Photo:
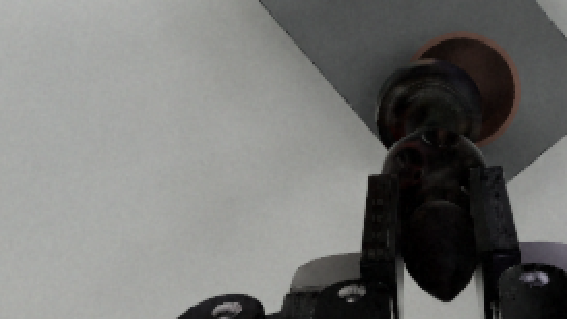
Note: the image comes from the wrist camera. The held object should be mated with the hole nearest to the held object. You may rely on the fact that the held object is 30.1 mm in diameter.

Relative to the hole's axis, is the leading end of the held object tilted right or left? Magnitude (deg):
1° left
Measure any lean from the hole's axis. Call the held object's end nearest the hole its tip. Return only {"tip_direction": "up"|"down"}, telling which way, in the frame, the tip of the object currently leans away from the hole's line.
{"tip_direction": "up"}
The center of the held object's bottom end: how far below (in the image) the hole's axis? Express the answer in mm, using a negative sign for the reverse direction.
3.8
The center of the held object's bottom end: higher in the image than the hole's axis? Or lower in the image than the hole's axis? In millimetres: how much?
3.8 mm lower
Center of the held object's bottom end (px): (429, 108)
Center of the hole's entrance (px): (461, 91)
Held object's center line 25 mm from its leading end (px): (430, 147)
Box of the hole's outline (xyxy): [407, 37, 515, 144]
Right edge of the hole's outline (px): (515, 91)
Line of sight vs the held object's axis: 23°
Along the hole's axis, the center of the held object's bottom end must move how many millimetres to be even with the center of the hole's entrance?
Unclear when looking along the axis: probably 0 to 11 mm. A side view would help.
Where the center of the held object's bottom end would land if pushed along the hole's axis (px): (429, 105)
